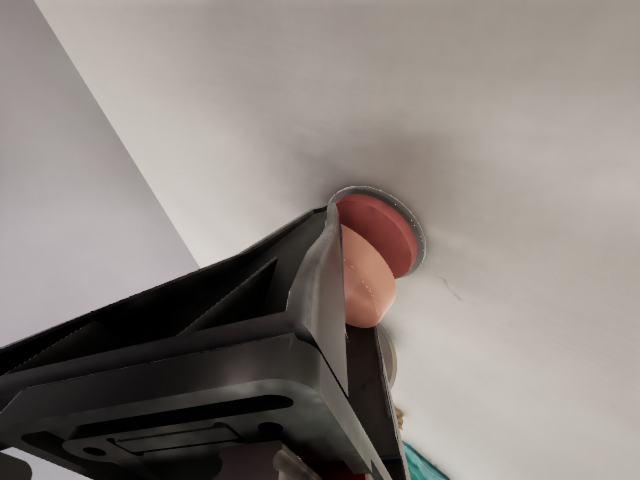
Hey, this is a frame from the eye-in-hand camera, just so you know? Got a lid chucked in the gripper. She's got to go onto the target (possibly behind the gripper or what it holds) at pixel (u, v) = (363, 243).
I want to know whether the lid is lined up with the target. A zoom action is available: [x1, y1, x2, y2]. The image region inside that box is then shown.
[290, 180, 480, 370]
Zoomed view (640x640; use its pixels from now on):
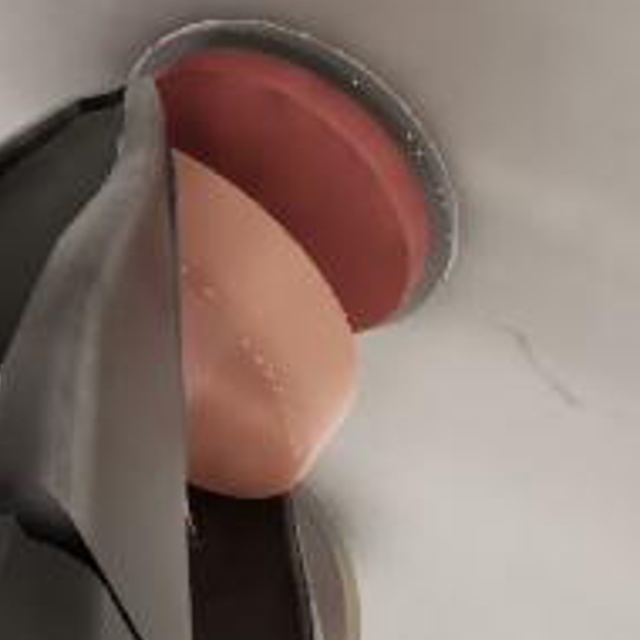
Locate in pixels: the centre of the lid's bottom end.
(180, 291)
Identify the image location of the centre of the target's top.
(248, 214)
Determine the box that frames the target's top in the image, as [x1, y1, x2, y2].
[115, 69, 410, 339]
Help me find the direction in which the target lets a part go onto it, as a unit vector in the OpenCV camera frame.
[0.61, -0.60, 0.52]
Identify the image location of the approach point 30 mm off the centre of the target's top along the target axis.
(124, 356)
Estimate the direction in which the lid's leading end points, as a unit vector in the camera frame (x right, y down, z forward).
[0.62, -0.60, 0.51]
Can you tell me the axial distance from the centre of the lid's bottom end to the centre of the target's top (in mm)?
13.2
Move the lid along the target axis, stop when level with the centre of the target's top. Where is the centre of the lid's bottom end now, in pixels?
(229, 235)
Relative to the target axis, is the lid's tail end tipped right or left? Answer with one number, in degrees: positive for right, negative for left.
-1
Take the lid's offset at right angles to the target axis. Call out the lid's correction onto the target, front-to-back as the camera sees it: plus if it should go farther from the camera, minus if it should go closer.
-7.2 mm
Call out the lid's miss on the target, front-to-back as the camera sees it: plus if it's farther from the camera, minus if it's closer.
+7.2 mm
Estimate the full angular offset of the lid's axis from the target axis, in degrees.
1
